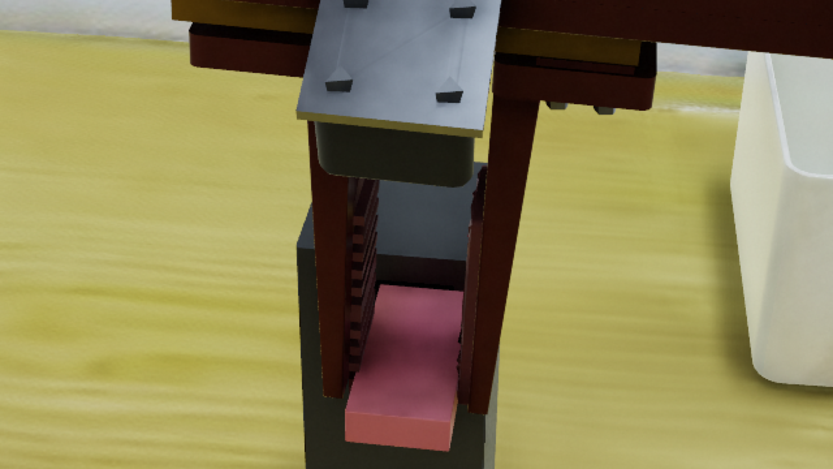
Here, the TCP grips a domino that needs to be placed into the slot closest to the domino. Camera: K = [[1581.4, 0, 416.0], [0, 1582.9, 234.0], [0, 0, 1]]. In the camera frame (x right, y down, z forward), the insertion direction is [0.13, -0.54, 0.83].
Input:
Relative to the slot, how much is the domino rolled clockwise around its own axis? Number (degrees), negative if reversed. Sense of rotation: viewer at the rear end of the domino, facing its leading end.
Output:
1

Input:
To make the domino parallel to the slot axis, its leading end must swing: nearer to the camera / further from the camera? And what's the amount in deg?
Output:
2° nearer

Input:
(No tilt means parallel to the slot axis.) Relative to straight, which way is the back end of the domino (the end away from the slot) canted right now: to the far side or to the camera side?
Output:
Camera side

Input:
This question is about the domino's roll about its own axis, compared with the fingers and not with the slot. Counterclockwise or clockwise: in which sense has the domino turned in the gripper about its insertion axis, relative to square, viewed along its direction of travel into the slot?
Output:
Counterclockwise

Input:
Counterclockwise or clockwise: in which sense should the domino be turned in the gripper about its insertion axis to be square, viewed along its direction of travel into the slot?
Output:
Clockwise

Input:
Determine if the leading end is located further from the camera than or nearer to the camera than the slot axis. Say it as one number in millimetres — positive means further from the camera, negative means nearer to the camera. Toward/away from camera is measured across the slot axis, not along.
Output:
-3

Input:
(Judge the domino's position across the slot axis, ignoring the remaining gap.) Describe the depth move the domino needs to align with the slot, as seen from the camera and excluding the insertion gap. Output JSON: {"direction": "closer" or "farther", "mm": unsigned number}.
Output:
{"direction": "farther", "mm": 3}

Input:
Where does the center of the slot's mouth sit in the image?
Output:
[397, 304]

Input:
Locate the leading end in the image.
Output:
[426, 302]

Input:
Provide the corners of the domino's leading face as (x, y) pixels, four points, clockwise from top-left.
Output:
[380, 283], [473, 291], [472, 320], [379, 312]

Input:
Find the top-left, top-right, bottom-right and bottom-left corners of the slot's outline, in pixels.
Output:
[340, 276], [454, 285], [453, 331], [341, 321]

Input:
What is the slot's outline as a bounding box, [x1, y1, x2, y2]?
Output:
[340, 276, 454, 331]

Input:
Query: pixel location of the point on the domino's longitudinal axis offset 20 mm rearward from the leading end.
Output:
[414, 355]

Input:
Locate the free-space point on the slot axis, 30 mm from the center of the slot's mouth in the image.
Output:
[375, 390]

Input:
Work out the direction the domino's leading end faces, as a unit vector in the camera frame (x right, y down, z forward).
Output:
[0.13, -0.51, 0.85]

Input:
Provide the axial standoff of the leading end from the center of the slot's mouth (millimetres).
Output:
1

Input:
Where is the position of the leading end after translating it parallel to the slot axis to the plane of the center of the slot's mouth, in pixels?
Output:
[426, 300]

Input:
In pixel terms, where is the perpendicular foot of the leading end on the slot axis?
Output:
[396, 305]

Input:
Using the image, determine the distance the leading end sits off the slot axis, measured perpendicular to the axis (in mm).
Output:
7
